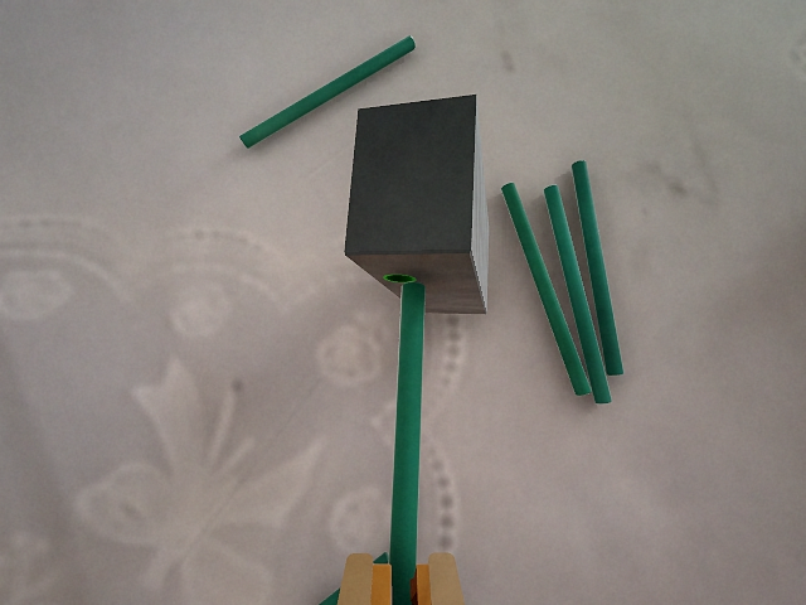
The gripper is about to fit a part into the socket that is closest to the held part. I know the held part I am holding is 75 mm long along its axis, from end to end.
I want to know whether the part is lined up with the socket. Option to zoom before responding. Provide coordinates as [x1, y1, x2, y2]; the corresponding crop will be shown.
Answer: [320, 260, 520, 460]
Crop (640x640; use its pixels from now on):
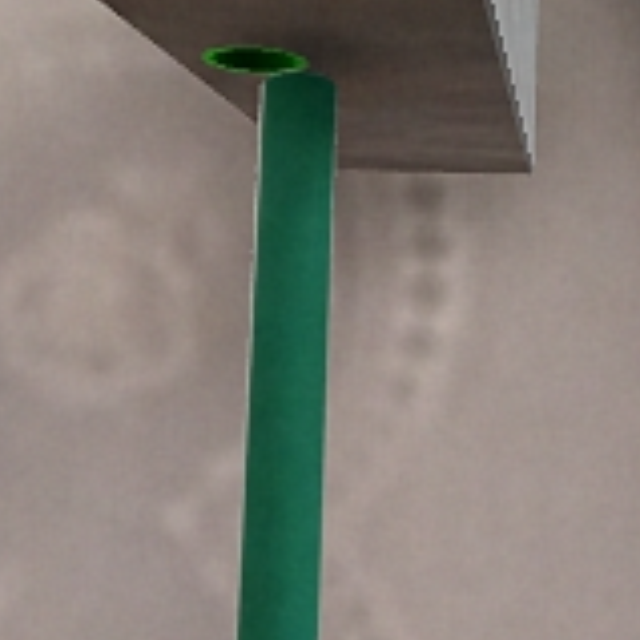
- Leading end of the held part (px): (299, 80)
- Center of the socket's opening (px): (255, 60)
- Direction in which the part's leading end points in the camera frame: [0.04, -0.97, 0.23]
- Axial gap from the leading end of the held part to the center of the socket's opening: 1.9 mm
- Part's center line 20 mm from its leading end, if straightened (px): (280, 387)
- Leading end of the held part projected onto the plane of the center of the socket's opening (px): (301, 53)
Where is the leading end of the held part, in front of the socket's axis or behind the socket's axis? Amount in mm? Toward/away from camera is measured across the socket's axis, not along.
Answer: 2.9 mm in front
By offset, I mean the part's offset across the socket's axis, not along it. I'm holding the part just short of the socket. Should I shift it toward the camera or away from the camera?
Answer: I should shift it away from the camera.
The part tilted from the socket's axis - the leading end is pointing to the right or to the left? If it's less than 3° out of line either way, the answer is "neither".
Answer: neither
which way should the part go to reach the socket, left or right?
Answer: left
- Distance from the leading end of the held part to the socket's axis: 4.3 mm
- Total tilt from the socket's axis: 3°
